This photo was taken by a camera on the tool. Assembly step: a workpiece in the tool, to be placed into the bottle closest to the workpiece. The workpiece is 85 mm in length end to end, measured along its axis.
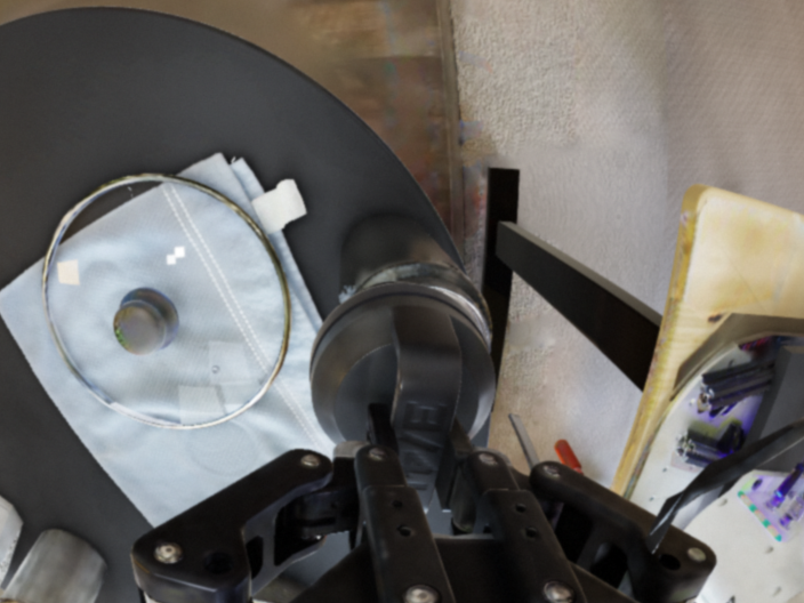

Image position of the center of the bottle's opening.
(421, 353)
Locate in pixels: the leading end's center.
(395, 347)
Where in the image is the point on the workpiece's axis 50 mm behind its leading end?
(405, 402)
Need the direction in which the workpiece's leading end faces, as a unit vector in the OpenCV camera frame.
[0.05, -0.45, 0.89]
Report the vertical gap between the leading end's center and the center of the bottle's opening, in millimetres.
7.4 mm
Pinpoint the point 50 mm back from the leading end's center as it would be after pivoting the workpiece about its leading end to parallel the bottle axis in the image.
(406, 400)
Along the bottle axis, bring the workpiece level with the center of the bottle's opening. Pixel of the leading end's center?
(394, 341)
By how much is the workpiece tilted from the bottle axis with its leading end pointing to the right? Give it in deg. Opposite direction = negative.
1
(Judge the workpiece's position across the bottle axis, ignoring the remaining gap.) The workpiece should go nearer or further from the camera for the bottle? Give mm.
Further, 10.6 mm.
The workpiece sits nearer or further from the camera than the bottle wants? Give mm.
Nearer, 10.6 mm.
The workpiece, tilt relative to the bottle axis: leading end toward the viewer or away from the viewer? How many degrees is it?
Toward, 1°
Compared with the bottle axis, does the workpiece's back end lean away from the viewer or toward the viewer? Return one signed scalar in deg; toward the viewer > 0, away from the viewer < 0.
-1
